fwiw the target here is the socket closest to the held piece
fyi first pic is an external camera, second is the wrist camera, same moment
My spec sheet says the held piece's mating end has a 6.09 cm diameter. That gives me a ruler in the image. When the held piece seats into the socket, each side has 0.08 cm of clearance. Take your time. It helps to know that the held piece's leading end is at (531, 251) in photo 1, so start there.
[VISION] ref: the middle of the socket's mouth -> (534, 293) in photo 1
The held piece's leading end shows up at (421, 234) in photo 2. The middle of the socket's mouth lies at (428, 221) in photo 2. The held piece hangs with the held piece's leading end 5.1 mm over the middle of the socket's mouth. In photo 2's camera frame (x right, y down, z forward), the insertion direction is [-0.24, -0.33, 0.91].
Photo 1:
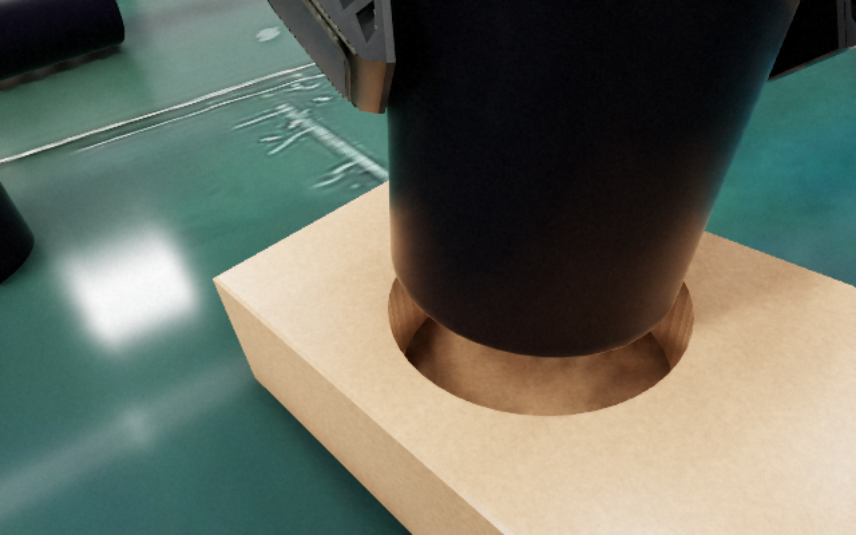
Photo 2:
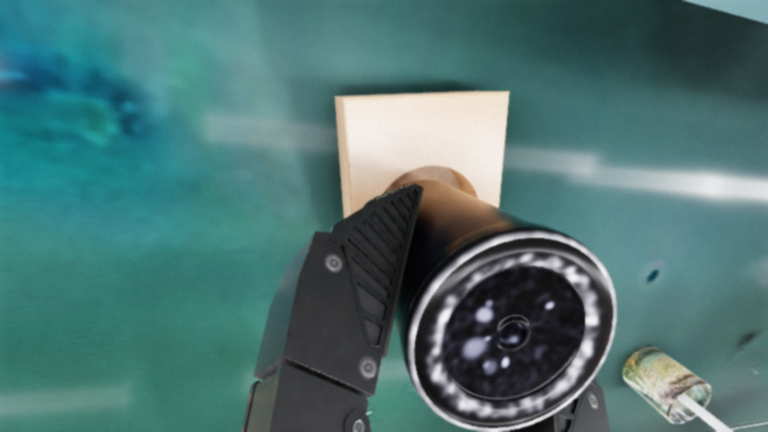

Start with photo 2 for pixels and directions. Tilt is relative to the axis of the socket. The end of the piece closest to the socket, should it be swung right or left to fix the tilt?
It should be swung left.
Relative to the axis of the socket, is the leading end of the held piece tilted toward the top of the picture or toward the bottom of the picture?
Down
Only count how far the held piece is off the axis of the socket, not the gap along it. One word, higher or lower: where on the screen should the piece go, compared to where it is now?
higher
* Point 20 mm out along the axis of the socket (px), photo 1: (536, 215)
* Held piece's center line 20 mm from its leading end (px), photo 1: (545, 172)
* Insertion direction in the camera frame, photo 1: [0.09, 0.77, 0.63]
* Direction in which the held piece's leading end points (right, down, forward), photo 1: [-0.02, 0.76, 0.65]
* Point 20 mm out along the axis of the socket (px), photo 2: (442, 234)
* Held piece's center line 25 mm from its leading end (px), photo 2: (435, 250)
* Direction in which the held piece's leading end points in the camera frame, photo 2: [-0.17, -0.24, 0.95]
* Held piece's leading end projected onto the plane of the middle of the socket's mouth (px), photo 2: (418, 231)
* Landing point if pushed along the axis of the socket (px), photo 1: (530, 270)
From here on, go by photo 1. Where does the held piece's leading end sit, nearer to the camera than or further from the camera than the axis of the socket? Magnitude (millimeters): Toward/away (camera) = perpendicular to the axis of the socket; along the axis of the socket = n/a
Further, 7.8 mm
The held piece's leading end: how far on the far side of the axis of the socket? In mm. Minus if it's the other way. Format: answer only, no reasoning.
7.8
